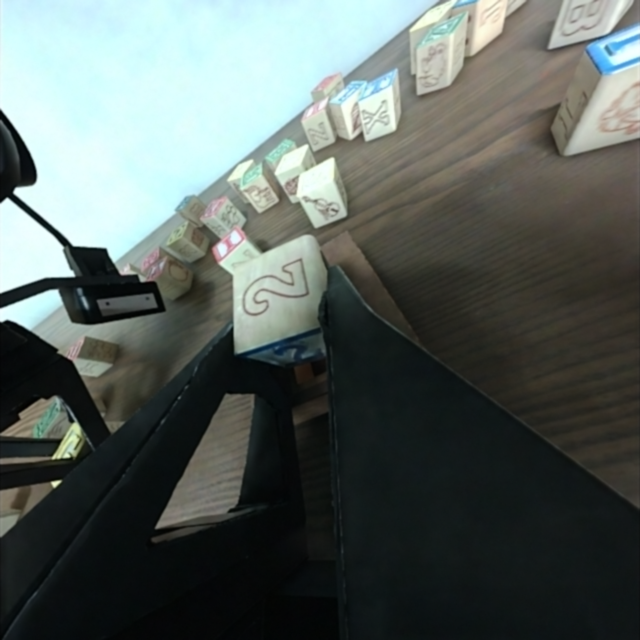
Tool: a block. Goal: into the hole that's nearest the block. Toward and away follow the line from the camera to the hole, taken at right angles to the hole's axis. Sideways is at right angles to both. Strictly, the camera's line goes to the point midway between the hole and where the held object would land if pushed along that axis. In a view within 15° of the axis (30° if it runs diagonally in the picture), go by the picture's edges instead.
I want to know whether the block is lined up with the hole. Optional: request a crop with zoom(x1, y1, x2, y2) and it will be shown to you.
zoom(220, 250, 410, 440)
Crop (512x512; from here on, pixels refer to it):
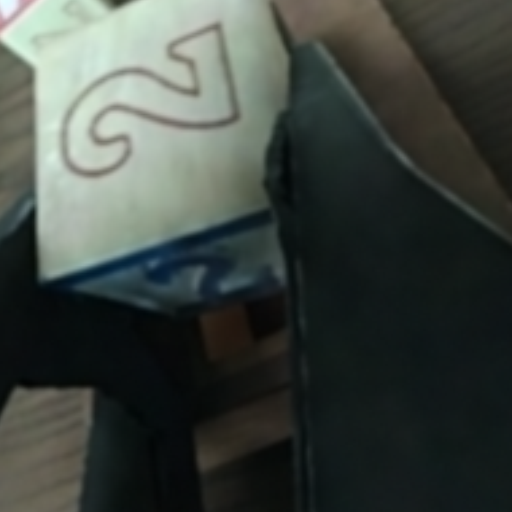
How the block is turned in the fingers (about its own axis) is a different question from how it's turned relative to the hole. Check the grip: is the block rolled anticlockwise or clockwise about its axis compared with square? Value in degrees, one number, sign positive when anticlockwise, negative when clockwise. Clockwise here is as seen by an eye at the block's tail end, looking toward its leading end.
0
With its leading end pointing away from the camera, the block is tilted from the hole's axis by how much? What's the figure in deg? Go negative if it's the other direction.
9
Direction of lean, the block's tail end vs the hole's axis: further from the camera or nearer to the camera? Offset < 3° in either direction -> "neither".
Nearer
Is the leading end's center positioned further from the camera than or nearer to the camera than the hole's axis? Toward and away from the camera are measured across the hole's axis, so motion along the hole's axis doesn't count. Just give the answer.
Further
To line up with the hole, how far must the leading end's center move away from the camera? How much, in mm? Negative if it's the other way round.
-4.1
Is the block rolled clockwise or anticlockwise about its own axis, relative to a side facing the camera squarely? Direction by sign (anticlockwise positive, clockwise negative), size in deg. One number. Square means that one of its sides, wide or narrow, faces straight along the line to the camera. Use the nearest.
-34
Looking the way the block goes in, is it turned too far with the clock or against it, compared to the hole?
With it
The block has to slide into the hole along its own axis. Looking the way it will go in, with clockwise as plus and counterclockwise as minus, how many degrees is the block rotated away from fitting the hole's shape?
+8°
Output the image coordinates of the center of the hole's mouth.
(273, 223)
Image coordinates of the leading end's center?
(248, 201)
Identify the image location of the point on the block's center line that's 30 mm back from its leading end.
(143, 108)
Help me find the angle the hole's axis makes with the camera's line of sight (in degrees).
34°
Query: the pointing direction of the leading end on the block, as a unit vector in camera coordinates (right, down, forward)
[0.33, 0.34, 0.88]
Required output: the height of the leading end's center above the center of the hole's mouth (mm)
3.1 mm
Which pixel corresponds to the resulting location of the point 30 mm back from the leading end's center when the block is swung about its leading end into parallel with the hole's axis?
(121, 90)
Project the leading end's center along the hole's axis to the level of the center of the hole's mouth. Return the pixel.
(257, 209)
